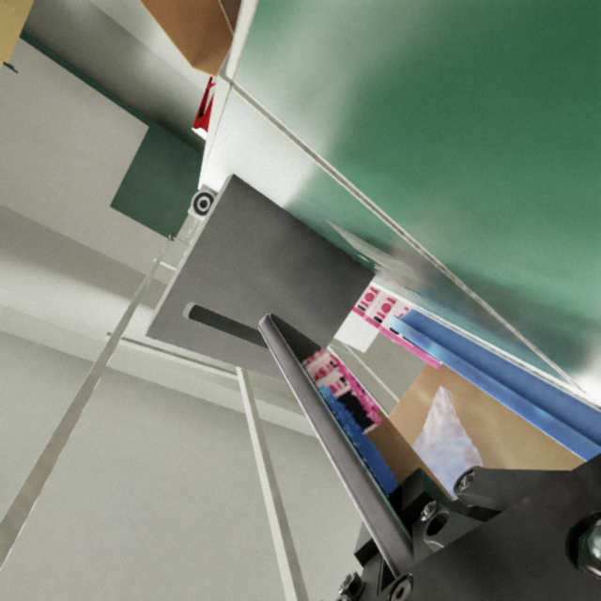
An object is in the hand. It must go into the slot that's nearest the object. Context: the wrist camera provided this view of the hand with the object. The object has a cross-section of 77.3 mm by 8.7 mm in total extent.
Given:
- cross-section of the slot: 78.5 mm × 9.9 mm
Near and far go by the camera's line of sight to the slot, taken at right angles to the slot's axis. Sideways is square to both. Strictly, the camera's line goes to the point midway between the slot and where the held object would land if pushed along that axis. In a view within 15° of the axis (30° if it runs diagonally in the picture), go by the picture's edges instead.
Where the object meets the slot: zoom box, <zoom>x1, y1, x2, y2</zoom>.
<zoom>130, 240, 470, 580</zoom>
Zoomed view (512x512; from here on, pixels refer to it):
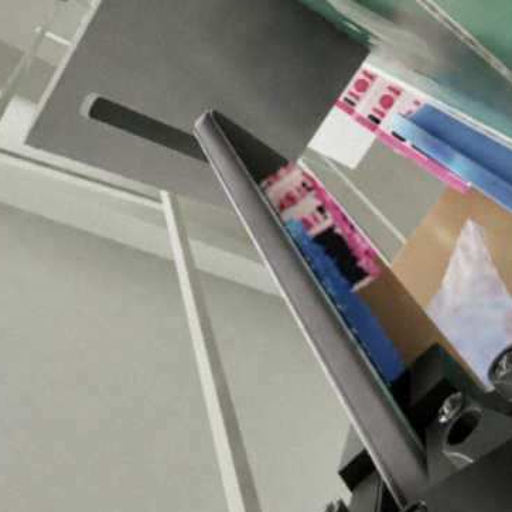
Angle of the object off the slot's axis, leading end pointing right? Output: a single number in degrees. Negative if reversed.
-2
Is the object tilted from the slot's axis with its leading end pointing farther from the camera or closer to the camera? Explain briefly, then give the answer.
Leading end at [261, 153]
50 mm back along its center line: [336, 258]
If it were straight, that would be at [323, 242]
The difference has a component of 23.6 px farther from the camera
At about 2.35 px/mm, that's 23.6 / 2.35 = 10.0 mm
Its back end leans asin(10.0 / 50) = 12° that way, so its leading end points closer to the camera
Answer: Closer
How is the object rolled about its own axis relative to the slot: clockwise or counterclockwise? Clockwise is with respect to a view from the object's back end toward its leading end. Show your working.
Across its leading end, its midline runs from [253, 161] to [269, 145]
Matched to the slot, that would run from [255, 161] to [267, 145]
So it's rolled about 11° clockwise
Answer: Clockwise
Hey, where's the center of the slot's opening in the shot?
[178, 140]
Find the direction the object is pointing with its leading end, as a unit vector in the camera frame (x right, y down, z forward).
[-0.43, -0.50, 0.75]
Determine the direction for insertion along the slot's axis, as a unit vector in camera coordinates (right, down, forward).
[-0.34, -0.36, 0.87]
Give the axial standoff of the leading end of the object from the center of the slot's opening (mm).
30.8 mm
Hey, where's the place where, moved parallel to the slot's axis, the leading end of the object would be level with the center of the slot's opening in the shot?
[237, 119]
